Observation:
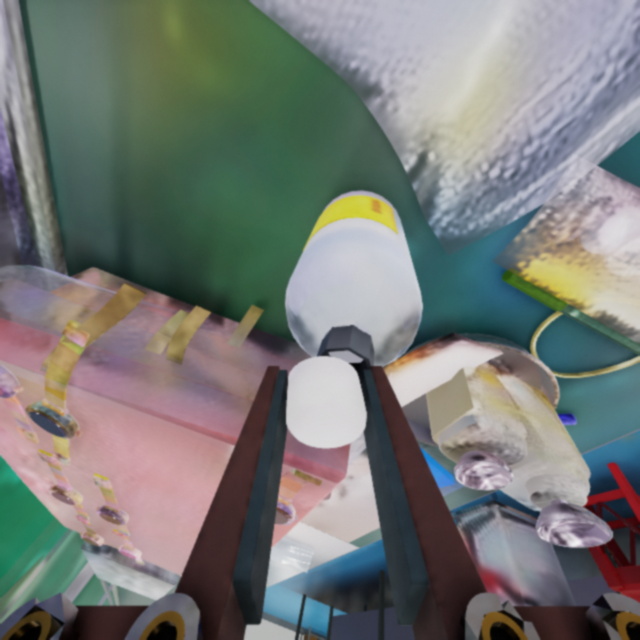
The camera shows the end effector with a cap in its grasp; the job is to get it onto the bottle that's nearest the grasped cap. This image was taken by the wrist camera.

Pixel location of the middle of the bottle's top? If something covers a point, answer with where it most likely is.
(343, 369)
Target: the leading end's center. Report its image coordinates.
(323, 383)
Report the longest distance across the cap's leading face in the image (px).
71
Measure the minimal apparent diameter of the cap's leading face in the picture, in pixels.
50
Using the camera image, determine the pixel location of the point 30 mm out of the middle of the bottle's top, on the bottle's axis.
(330, 437)
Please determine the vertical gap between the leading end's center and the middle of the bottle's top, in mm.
6
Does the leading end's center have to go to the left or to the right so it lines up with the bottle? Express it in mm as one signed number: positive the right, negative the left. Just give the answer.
6
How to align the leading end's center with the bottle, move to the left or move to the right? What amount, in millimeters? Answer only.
6 mm right
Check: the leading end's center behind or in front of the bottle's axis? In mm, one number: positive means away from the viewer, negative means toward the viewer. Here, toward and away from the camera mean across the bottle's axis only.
4
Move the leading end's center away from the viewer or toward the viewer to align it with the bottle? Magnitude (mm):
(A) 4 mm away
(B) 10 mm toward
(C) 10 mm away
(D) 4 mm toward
D
